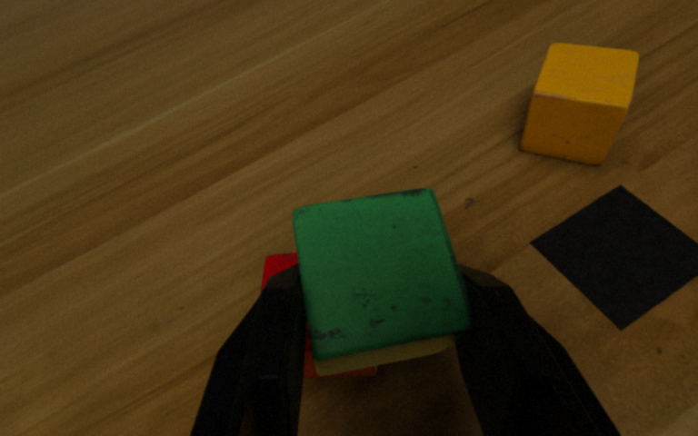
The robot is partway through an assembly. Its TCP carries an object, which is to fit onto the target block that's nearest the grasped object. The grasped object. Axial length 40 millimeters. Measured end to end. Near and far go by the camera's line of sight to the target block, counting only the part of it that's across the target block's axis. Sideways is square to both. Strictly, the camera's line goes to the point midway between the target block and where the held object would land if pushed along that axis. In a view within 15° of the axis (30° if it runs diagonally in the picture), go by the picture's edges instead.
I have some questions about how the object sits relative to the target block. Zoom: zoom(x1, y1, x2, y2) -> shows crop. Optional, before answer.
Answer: zoom(260, 46, 650, 436)
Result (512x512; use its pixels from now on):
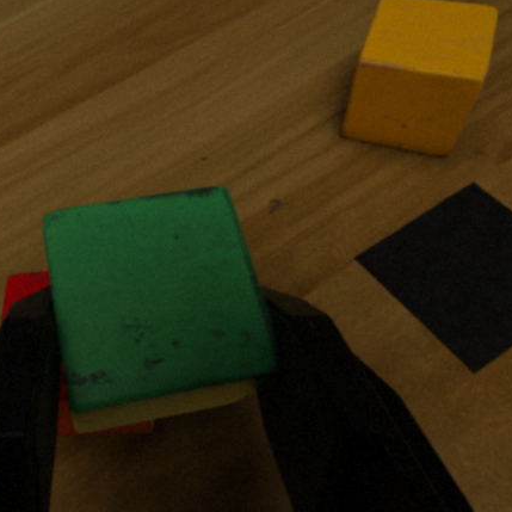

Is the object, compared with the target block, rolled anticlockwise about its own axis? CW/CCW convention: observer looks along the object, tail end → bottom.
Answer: Yes

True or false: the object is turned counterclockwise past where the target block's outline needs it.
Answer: True

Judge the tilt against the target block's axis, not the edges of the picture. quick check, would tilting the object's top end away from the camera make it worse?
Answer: no

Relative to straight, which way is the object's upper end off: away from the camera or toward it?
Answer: Its upper end is off toward the camera.

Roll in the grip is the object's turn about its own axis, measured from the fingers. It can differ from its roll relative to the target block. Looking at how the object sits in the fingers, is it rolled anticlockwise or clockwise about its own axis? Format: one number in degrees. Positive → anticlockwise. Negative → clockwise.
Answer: +10

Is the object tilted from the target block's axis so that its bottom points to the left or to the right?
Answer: Left

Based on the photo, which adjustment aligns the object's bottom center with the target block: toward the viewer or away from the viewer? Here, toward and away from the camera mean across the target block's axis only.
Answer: Away

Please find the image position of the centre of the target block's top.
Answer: (65,328)

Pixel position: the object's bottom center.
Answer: (140,338)

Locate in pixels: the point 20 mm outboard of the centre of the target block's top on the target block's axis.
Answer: (45,297)

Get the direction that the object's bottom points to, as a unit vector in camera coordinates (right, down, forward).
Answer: [-0.04, 0.44, 0.90]

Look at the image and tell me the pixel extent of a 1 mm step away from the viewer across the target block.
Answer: 3.2

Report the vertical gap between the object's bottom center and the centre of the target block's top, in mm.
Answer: 7.7

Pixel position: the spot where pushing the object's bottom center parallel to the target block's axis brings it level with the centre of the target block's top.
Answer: (144,349)

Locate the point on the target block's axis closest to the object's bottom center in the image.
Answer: (58,317)

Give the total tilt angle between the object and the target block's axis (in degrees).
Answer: 14
